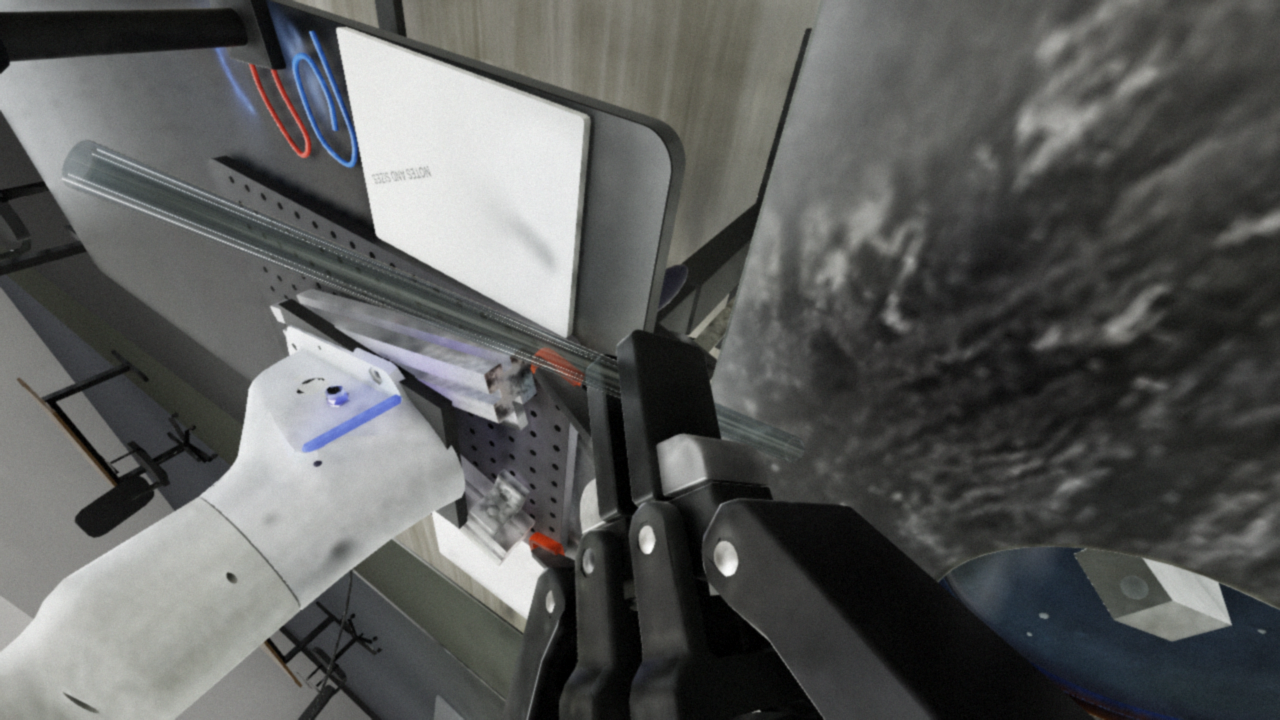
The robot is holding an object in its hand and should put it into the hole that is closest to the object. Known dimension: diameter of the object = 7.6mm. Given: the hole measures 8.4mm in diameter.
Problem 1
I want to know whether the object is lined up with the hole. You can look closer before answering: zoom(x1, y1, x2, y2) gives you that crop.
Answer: zoom(580, 130, 1170, 720)
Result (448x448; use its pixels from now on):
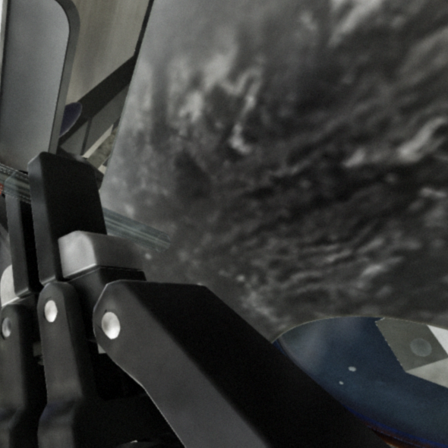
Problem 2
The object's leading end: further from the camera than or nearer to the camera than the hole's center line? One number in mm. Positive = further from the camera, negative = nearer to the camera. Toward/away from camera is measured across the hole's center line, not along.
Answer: +0.2
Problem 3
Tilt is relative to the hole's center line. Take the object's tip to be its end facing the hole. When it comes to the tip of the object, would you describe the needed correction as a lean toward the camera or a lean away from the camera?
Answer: Toward
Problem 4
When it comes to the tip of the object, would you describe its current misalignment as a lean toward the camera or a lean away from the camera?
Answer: Away
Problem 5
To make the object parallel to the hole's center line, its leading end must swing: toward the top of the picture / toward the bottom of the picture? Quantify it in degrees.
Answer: 0.3° down
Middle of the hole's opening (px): x=420, y=347
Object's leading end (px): x=162, y=243
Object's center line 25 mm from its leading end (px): x=110, y=222
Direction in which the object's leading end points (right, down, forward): [0.82, 0.35, 0.44]
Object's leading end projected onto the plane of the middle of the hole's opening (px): x=419, y=348
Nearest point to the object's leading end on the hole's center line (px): x=164, y=241
